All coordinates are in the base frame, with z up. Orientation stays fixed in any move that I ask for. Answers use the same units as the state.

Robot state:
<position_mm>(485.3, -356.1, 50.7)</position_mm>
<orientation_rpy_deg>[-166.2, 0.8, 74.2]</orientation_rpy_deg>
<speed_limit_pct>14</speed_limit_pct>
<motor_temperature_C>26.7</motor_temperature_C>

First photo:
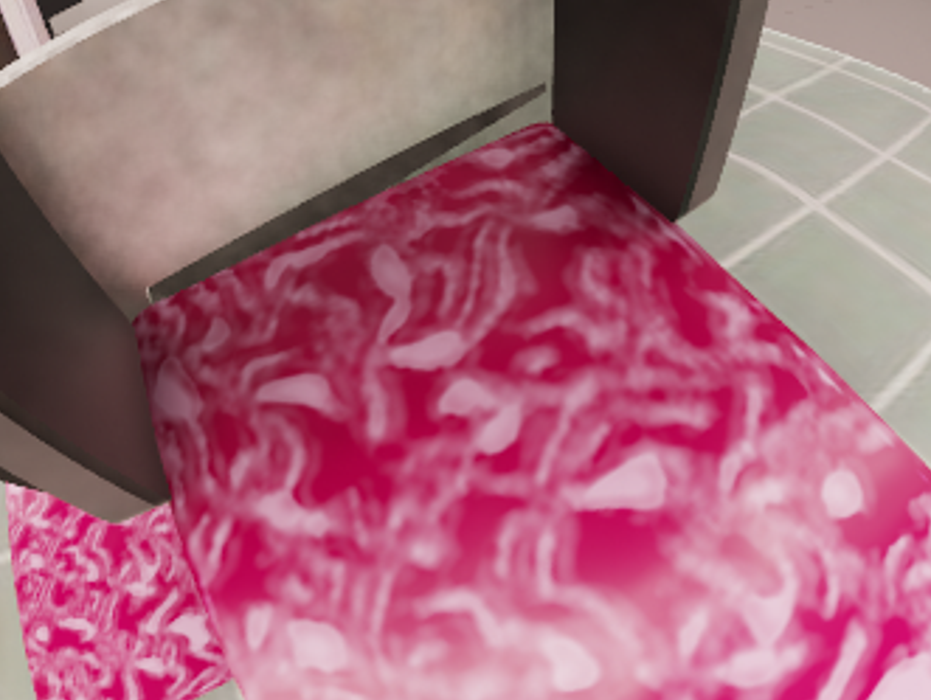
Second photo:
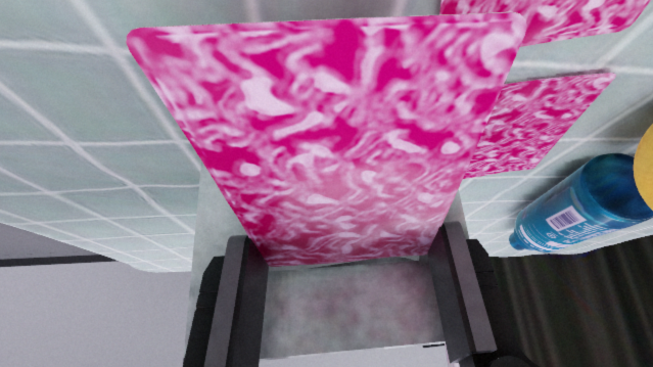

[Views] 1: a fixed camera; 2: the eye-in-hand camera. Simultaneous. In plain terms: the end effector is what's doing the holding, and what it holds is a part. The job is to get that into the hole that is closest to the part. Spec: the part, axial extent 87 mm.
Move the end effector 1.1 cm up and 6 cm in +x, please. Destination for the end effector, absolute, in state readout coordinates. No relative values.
(545.3, -356.1, 61.7)
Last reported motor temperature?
26.7 C
